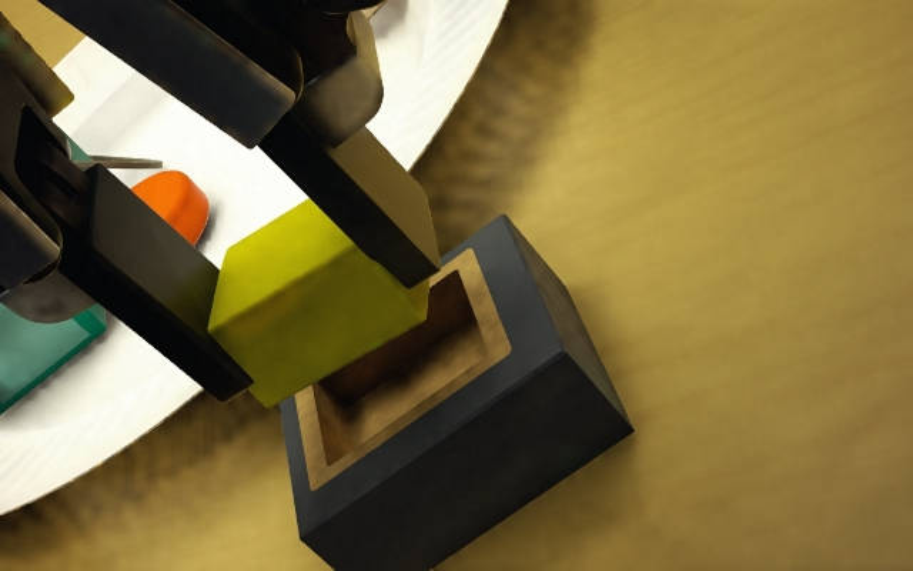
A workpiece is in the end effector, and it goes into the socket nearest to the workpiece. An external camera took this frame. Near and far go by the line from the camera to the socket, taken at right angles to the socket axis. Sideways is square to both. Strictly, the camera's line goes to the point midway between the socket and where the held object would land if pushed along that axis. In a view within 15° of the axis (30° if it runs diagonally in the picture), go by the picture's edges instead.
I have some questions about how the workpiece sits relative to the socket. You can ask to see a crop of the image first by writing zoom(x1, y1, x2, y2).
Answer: zoom(140, 131, 580, 571)
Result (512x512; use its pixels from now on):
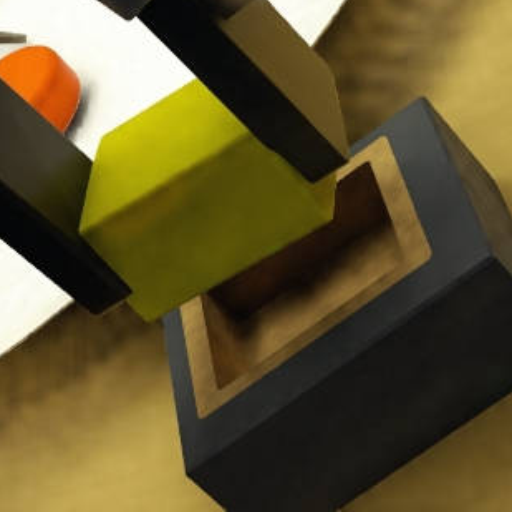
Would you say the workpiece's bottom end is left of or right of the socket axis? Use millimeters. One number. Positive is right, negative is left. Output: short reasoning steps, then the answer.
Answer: Lower end at (248, 219), socket at (295, 271)
Gap along the axis ≈ 11.2 mm
Pushed straight in, it lands at (296, 269)
Its miss has a component of 2.0 px right
Scale that way ≈ 7.03 px/mm
Offset = 2.0 / 7.03 = 0.3 mm
So: 0.3
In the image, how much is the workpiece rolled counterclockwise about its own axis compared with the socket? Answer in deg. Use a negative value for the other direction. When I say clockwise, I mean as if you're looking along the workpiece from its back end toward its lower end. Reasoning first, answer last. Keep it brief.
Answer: Across its lower end, its midline runs from (161, 270) to (340, 166)
Matched to the socket, that would run from (159, 282) to (339, 155)
So it's rolled about 12° clockwise
So: -12
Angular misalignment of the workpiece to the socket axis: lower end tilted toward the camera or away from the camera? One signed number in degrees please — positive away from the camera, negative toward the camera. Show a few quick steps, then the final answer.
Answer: Lower end at (248, 219)
10 mm back along its center line: (204, 169)
If it were straight, that would be at (204, 173)
The difference has a component of 3.2 px away from the camera
At about 3.37 px/mm, that's 3.2 / 3.37 = 0.9 mm
Its back end leans asin(0.9 / 10) = 5° that way, so its lower end points toward the camera
So: -5
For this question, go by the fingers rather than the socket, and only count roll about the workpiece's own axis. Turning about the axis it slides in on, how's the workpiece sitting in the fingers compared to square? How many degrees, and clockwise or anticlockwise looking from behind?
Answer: 5 degrees clockwise
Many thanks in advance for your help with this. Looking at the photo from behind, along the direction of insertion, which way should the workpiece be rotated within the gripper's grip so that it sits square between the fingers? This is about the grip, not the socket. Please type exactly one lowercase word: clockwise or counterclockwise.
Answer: counterclockwise
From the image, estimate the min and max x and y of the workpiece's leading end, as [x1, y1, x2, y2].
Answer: [147, 117, 345, 326]
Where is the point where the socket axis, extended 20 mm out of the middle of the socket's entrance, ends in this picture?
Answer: (209, 182)
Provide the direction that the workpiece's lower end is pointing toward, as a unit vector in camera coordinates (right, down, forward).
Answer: [0.58, 0.70, 0.43]
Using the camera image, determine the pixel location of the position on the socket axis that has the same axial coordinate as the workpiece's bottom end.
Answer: (248, 222)
